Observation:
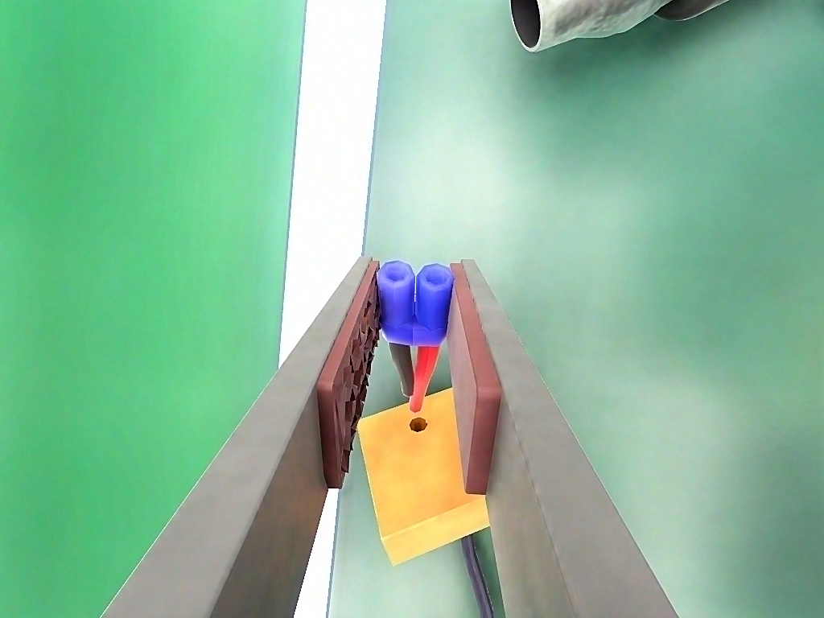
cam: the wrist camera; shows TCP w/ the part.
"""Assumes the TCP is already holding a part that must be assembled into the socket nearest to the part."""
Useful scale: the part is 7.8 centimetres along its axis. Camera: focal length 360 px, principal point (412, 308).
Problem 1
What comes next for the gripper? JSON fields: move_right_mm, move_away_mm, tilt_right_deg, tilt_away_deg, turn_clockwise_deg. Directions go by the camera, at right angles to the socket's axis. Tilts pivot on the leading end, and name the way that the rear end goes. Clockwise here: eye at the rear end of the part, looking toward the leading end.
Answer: {"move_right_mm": -0.3, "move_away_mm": 0.3, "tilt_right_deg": -6, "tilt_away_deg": 18, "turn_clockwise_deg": 0}
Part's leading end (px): (415, 409)
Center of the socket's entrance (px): (418, 424)
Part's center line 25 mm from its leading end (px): (416, 380)
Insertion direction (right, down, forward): [0.15, 0.80, 0.58]
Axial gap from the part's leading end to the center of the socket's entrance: 0.0102 m
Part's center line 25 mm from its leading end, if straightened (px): (405, 364)
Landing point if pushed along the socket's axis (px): (419, 424)
